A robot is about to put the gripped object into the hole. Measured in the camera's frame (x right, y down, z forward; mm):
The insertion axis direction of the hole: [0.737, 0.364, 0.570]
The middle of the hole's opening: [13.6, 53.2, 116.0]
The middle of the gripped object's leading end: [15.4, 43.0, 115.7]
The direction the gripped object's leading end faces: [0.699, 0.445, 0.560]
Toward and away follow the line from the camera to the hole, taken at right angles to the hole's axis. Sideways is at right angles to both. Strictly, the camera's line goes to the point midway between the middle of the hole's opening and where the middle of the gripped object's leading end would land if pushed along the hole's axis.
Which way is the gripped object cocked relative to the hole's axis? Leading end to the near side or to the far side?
far side
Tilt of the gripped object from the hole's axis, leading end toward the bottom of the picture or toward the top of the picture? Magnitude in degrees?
5° down
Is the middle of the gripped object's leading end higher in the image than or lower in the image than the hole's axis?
higher
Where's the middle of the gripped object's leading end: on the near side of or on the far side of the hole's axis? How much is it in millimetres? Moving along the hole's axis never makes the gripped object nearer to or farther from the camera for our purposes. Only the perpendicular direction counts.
3.1 mm to the near side
